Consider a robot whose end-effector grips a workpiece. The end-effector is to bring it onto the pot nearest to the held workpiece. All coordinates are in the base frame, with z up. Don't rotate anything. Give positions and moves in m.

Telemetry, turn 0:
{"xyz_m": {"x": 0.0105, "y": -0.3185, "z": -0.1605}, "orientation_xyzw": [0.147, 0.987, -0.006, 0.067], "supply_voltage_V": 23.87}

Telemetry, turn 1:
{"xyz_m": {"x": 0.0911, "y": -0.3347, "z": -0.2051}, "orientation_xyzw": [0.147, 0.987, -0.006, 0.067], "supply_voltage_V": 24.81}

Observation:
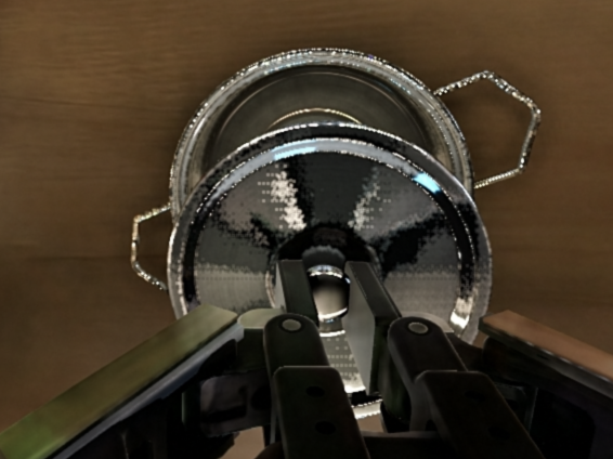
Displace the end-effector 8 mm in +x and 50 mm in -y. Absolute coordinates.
{"x": 0.0991, "y": -0.3847, "z": -0.2051}

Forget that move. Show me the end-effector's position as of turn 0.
{"x": 0.0105, "y": -0.3185, "z": -0.1605}

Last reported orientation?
[0.147, 0.987, -0.006, 0.067]
